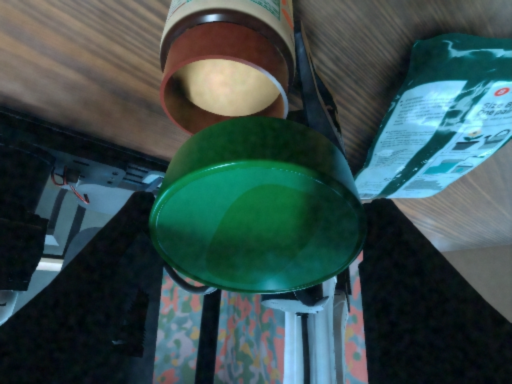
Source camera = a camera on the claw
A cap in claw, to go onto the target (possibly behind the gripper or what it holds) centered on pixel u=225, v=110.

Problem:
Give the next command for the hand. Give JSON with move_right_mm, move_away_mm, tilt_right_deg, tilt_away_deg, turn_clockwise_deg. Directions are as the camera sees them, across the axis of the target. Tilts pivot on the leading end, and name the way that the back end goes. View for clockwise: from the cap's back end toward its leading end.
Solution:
{"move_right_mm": -16.0, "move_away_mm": 8.8, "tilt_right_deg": 2, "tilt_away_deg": 24, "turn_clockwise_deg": 0}
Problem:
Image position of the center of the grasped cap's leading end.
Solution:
(258, 200)
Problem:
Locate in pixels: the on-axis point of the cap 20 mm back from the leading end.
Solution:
(257, 245)
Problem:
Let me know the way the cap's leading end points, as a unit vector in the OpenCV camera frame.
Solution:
[0.02, -0.69, 0.73]
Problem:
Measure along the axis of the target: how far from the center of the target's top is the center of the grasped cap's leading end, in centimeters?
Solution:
4.79 cm
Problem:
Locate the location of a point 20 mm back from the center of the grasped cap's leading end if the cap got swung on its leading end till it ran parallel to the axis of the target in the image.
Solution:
(256, 255)
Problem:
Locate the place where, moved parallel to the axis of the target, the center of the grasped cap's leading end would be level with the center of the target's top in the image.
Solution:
(261, 99)
